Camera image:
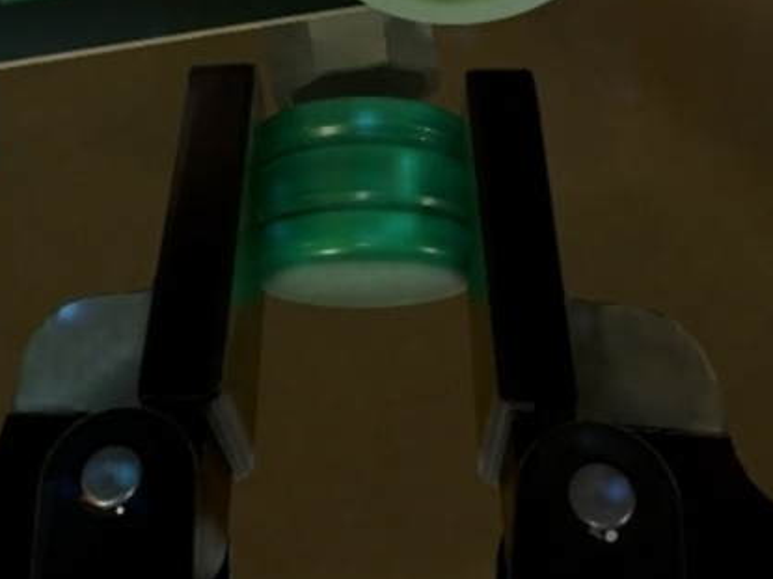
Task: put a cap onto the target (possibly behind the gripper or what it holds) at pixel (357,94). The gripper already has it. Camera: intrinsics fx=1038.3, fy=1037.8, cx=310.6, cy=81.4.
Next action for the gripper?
Swing the cap's tail end 9° right and 5° away from the camera, pivoting on its leading end. Then guide it straight on.
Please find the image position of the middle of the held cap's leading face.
(362, 137)
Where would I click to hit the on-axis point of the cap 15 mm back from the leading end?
(362, 266)
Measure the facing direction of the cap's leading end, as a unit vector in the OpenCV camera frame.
[0.02, -0.91, 0.41]
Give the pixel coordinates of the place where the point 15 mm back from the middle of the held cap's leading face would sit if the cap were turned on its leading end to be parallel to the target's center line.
(383, 267)
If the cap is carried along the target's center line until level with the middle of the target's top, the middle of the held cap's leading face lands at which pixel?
(355, 95)
